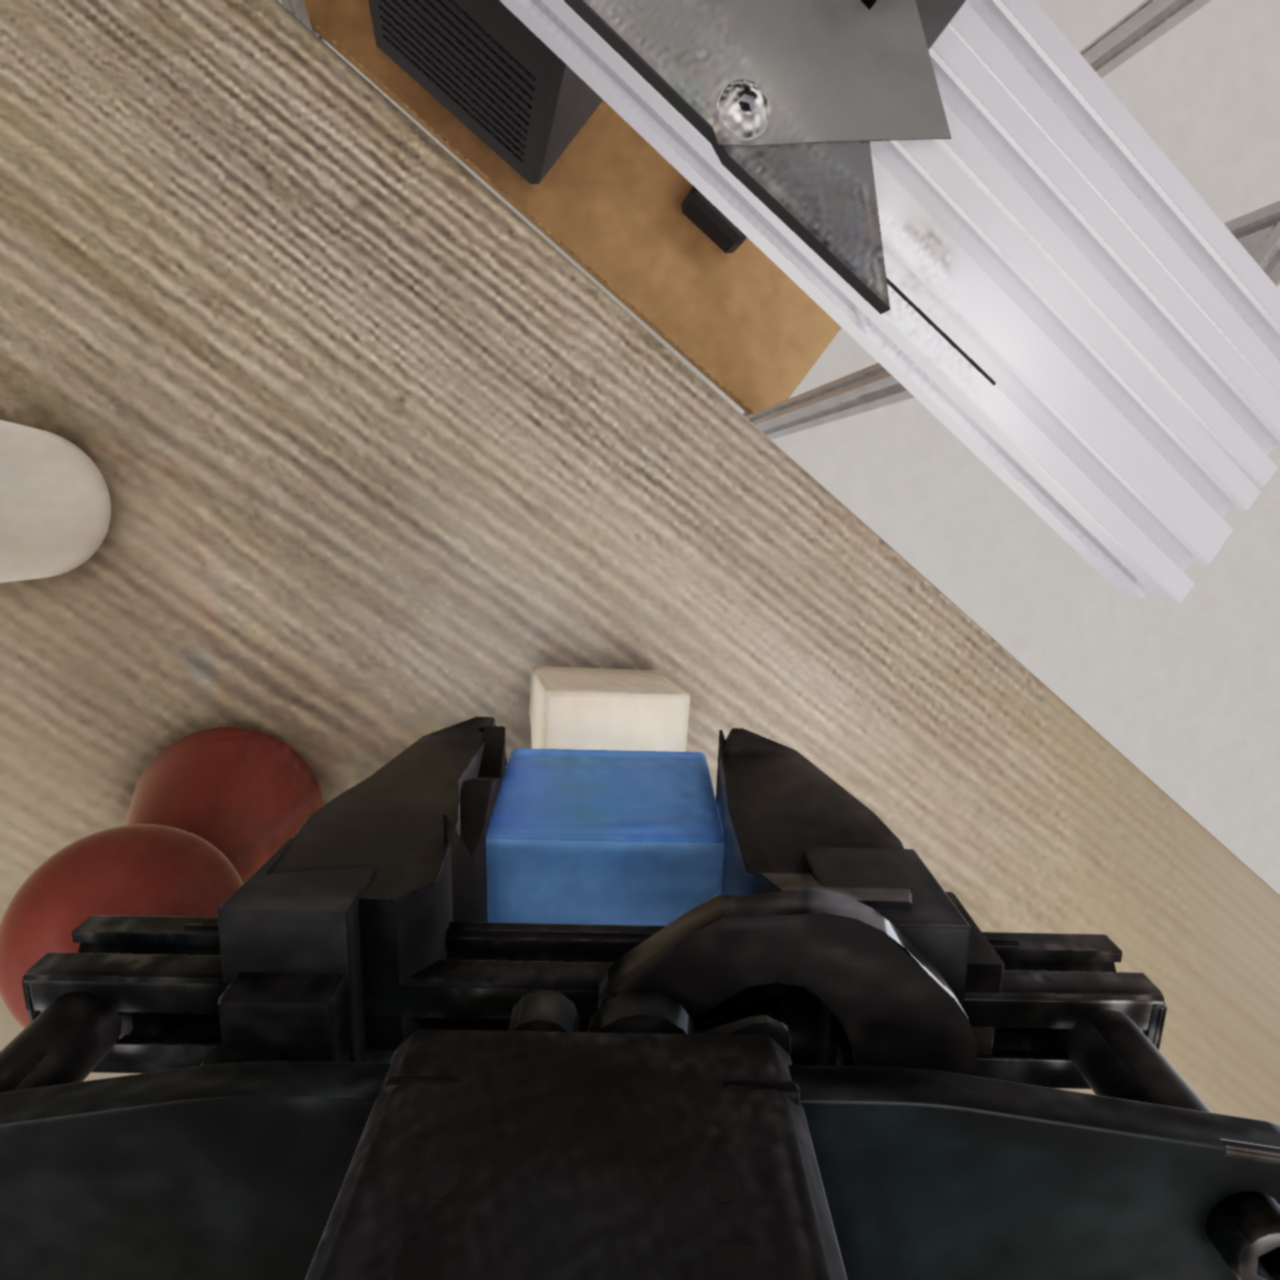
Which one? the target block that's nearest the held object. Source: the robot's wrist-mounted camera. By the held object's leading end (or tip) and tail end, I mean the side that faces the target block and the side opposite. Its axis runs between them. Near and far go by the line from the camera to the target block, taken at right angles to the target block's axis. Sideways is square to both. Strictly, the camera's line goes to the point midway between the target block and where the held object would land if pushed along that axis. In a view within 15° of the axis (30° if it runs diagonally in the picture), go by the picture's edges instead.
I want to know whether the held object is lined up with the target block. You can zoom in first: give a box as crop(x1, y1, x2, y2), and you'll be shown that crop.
crop(180, 460, 930, 1210)
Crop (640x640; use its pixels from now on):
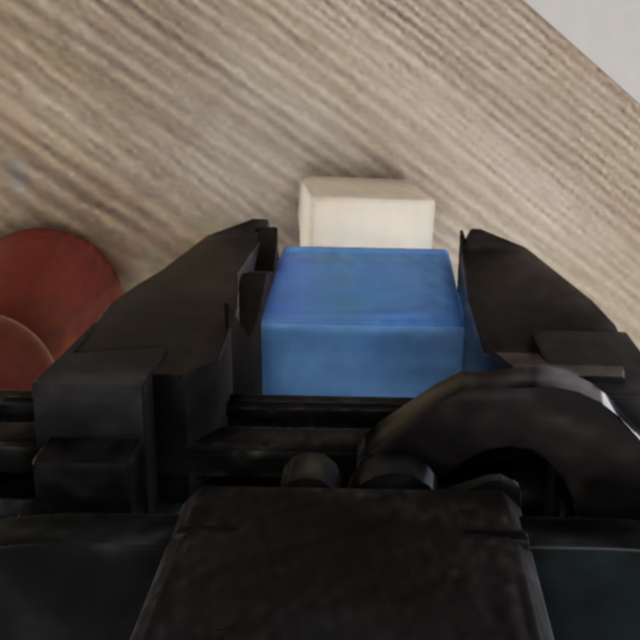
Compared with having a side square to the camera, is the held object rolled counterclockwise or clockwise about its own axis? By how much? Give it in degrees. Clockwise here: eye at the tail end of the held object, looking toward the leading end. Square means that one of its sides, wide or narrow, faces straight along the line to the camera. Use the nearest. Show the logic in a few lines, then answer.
Across its leading end, its midline runs from (285, 392) to (441, 394)
Square to the camera, that would run from (285, 390) to (441, 396)
So it's rolled about 2° counterclockwise
=> counterclockwise, 2 deg
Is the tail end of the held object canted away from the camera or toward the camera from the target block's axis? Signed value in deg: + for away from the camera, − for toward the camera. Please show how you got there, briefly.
Leading end at (363, 393)
10 mm back along its center line: (361, 428)
If it were straight, that would be at (373, 420)
The difference has a component of 2.7 px away from the camera
At about 5.36 px/mm, that's 2.7 / 5.36 = 0.5 mm
Its tail end leans asin(0.5 / 10) = 3° that way, so its leading end points toward the camera
=> 3
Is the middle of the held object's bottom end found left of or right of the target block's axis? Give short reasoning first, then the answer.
Leading end at (363, 393), target block at (366, 322)
Gap along the axis ≈ 35.9 mm
Pushed straight on, it lands at (337, 323)
Its miss has a component of 27.3 px left
Scale that way ≈ 4.31 px/mm
Offset = 27.3 / 4.31 = 6.3 mm
=> left
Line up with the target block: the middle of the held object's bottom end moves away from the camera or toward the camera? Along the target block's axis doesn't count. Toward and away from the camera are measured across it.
away
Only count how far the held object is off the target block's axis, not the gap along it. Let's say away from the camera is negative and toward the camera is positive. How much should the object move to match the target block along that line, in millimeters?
-3.0 mm
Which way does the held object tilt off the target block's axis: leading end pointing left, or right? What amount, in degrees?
right, 13 deg
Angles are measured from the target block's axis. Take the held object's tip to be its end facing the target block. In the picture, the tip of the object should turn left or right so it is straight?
left
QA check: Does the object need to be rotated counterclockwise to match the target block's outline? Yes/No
No
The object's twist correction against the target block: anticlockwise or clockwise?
The twist correction is clockwise.
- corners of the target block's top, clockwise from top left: (309, 195), (437, 198), (418, 440), (296, 446)
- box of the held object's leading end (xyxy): [283, 243, 448, 526]
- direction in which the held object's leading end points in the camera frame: [-0.01, -0.26, 0.97]
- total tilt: 14 deg
